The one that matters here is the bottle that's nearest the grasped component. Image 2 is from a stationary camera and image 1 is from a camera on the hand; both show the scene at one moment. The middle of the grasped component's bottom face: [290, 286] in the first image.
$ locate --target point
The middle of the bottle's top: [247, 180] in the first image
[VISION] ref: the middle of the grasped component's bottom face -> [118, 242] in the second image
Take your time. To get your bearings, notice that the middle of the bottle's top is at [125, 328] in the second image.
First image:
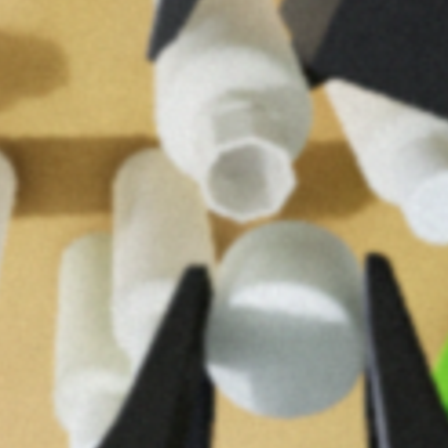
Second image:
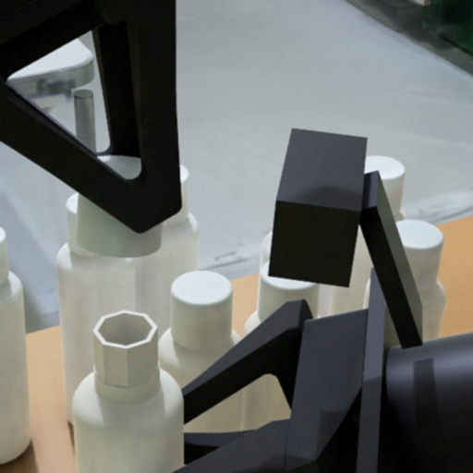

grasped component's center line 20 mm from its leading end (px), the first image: [285, 346]
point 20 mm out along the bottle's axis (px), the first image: [259, 232]
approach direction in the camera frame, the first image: [-0.14, -0.49, 0.86]
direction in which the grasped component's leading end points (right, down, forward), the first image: [0.04, -0.37, 0.93]
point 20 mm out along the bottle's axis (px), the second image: [123, 276]
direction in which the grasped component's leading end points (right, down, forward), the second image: [-0.11, 0.93, 0.34]
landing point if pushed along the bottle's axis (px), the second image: [121, 336]
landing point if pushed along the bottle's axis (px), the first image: [265, 187]
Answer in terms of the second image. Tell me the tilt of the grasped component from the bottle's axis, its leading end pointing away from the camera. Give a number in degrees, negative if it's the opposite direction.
-11.8
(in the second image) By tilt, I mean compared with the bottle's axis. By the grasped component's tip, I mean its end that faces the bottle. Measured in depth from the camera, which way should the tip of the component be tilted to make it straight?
Away from the camera
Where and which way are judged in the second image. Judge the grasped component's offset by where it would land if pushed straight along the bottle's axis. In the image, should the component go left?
No
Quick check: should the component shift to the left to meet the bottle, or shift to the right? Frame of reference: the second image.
It should shift to the right.
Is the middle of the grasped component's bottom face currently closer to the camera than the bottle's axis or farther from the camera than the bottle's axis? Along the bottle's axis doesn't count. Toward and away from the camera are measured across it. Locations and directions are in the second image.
closer
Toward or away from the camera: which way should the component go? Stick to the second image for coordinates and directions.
Away from the camera
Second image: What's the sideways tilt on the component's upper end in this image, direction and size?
Right, 6.1°
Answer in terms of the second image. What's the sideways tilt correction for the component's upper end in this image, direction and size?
Left, 6.1°
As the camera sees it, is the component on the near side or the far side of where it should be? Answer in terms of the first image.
the far side
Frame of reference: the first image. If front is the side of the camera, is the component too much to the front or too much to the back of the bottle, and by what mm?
Too much to the back, 2.6 mm.
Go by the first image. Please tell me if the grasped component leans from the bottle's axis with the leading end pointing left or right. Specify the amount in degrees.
right, 8.8 degrees
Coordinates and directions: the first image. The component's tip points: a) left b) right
b
